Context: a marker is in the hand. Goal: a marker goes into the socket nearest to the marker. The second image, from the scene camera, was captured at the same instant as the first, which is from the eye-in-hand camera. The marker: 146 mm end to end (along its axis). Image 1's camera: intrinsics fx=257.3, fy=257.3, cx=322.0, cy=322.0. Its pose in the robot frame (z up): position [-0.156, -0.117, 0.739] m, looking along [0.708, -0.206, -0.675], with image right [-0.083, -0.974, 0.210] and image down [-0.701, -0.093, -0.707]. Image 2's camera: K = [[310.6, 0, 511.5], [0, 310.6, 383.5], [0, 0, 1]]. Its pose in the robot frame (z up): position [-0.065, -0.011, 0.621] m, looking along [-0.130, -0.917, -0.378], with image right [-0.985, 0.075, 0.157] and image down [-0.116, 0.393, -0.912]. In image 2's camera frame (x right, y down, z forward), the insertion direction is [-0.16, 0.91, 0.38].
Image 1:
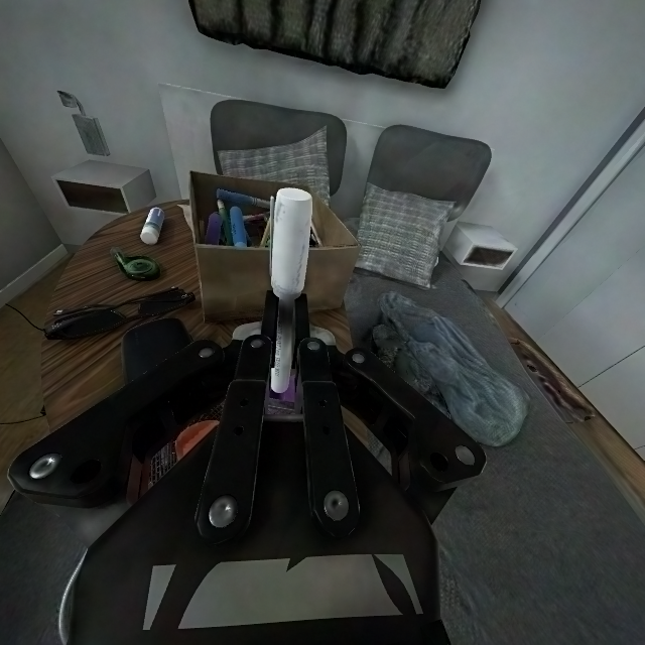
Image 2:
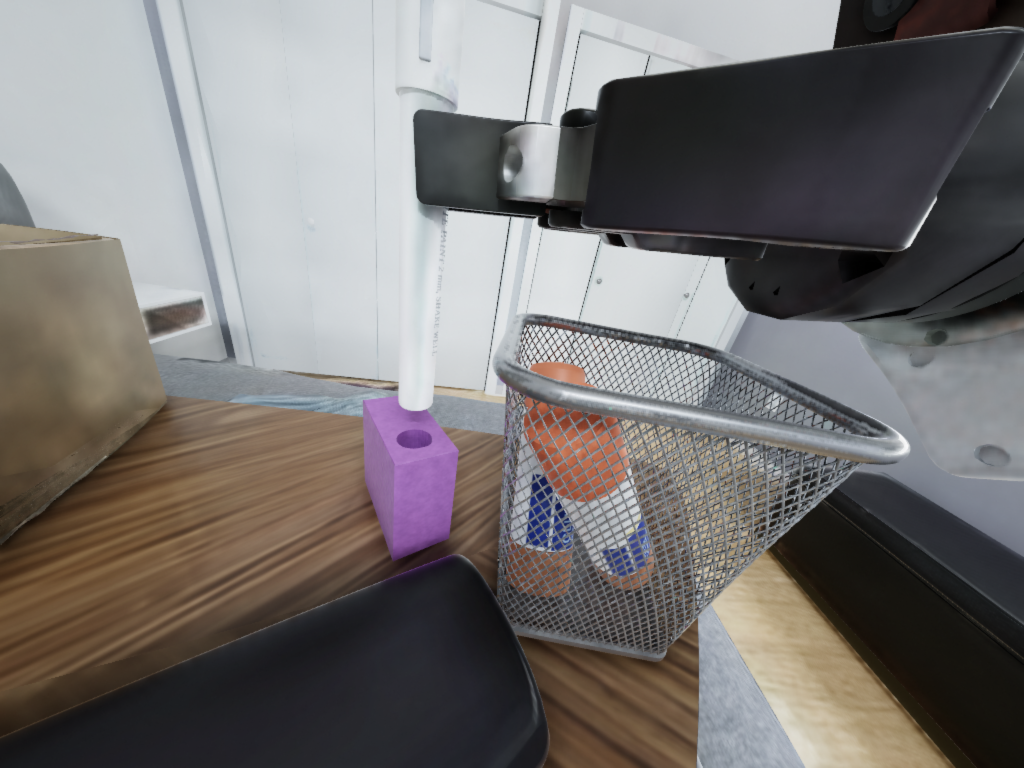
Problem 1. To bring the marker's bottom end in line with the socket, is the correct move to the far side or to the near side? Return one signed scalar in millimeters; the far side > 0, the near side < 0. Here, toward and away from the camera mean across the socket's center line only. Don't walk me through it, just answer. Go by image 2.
-2

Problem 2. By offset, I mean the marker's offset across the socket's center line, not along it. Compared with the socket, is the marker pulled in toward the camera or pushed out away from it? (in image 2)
Pushed out

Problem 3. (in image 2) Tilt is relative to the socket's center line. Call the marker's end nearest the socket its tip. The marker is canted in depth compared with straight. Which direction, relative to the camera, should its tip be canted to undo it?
Toward the camera
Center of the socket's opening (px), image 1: [275, 397]
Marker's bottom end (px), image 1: [279, 385]
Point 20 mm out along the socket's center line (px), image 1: [278, 384]
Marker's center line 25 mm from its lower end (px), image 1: [281, 367]
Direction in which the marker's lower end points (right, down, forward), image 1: [-0.16, 0.71, 0.69]
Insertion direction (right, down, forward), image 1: [-0.21, 0.71, 0.67]
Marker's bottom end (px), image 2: [415, 403]
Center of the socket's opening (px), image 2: [415, 438]
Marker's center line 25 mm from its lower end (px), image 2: [418, 347]
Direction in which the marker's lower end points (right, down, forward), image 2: [-0.17, 0.89, 0.43]
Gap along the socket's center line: 17 mm
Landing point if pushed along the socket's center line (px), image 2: [414, 436]
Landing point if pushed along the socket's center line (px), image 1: [277, 396]

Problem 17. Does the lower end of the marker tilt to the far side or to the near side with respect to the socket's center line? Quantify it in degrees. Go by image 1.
1° to the far side
